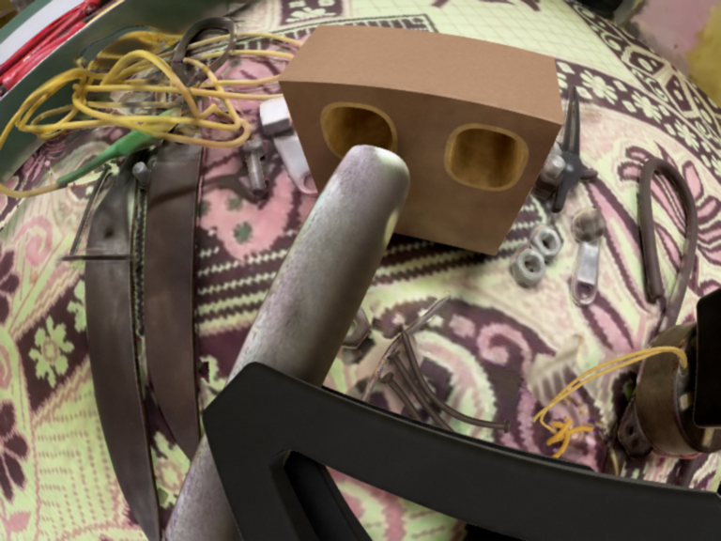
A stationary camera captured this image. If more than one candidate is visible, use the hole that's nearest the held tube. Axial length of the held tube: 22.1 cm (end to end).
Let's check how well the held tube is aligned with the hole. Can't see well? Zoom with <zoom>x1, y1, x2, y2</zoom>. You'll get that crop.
<zoom>250, 80, 630, 460</zoom>
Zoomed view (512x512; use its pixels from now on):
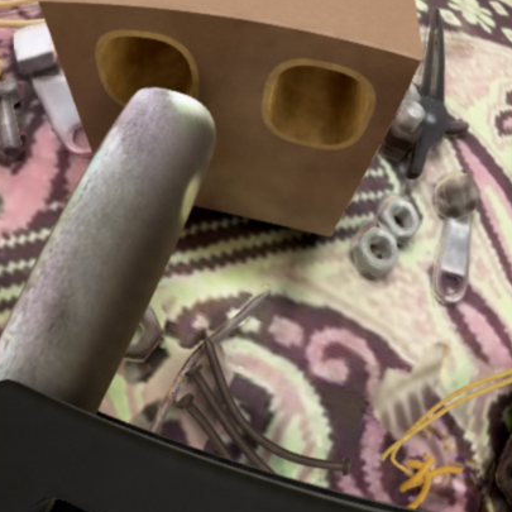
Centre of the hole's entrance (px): [147, 77]
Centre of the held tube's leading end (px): [176, 121]
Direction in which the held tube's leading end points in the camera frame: [0.40, -0.87, 0.31]
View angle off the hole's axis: 49.6°
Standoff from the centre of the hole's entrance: 9.3 mm
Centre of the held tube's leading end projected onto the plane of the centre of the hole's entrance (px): [188, 83]
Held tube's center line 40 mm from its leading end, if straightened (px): [101, 344]
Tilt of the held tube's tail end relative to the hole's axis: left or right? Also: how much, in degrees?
Left, 6.3°
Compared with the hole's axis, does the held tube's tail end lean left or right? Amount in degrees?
Left, 6.3°
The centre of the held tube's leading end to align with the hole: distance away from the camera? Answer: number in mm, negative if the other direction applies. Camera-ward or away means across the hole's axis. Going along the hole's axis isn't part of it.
2.4
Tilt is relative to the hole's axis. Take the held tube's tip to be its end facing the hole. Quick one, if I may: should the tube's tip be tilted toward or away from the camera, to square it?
Away
